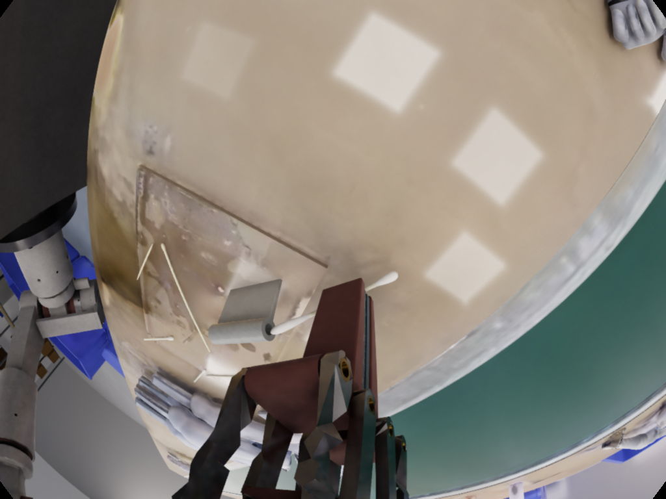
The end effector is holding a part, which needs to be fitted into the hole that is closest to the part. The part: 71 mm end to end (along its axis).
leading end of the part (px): [270, 332]
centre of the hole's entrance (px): [268, 329]
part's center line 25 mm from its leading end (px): [313, 313]
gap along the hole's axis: 0.3 mm
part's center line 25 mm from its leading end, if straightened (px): [312, 328]
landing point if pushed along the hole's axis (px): [270, 332]
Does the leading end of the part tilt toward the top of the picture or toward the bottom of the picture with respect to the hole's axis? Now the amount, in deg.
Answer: 16° down
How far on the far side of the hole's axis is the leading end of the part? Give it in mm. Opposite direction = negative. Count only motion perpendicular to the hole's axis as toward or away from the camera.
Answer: +0.9
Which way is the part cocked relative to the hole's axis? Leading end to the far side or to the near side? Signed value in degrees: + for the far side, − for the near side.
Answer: -15
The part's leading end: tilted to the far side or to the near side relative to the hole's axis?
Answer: near side
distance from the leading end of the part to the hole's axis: 2.0 mm
